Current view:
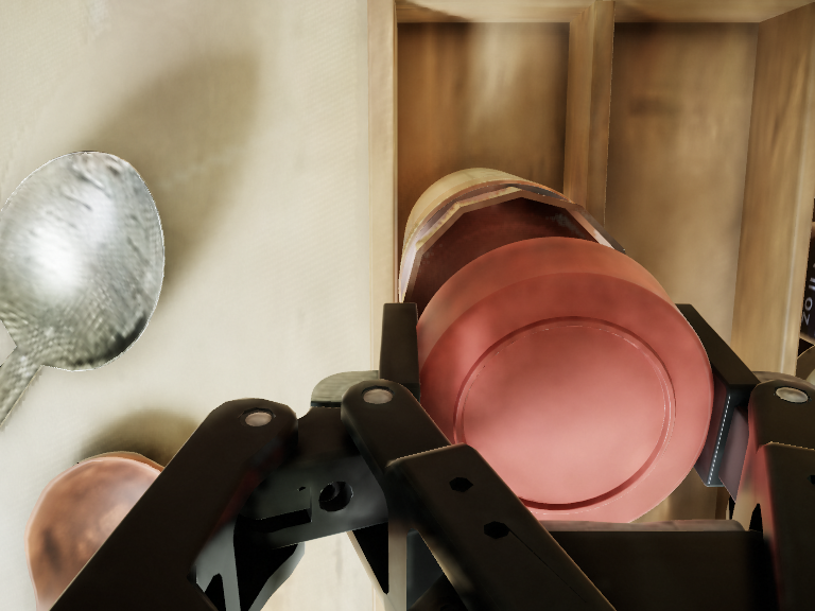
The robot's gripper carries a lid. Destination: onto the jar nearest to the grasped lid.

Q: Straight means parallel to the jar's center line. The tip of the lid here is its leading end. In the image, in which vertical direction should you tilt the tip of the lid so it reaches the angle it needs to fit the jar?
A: Down
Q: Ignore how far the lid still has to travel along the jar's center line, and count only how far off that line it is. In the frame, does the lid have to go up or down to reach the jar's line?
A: It has to go up in the frame.
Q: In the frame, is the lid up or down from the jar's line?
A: It's down from the line in the frame.
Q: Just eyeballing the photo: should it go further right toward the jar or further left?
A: It should go further left.
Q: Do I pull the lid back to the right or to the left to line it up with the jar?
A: left
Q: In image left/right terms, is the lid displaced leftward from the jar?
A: No
